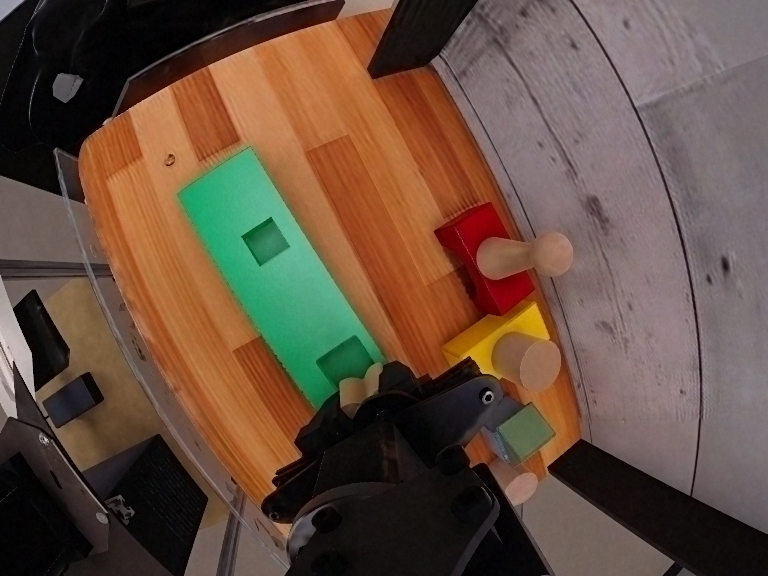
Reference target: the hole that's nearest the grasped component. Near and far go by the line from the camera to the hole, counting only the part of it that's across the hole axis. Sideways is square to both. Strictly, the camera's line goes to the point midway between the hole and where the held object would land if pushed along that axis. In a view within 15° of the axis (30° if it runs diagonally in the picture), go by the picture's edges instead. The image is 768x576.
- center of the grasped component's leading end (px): (369, 389)
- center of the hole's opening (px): (348, 367)
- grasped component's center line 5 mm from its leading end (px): (370, 394)
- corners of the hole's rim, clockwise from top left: (314, 361), (355, 333), (381, 372), (342, 399)
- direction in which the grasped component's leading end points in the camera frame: [-0.14, -0.22, 0.97]
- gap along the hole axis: 5 mm
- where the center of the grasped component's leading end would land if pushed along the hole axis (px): (368, 386)
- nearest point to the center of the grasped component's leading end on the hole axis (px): (349, 369)
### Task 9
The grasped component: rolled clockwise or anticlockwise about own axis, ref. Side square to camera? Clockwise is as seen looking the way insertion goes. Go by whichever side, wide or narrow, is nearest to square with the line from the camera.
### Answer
anticlockwise
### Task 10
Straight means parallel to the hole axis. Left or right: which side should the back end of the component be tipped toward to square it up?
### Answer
Right
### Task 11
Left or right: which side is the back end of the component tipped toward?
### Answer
Left
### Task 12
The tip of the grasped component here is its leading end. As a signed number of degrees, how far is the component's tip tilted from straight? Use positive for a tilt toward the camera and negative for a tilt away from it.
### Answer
+6.8°
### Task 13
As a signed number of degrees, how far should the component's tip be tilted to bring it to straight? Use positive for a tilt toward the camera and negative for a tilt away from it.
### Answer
-6.8°
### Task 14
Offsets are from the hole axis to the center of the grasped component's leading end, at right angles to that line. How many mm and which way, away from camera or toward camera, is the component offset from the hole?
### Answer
15 mm away from the camera.
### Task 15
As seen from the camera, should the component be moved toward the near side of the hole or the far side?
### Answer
near
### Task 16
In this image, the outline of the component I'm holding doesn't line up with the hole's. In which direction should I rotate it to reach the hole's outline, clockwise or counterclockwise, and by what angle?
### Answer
Counterclockwise, 3.9°.
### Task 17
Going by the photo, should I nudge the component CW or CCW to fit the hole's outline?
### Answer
Nudge it 3.9° CCW.
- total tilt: 11.8°
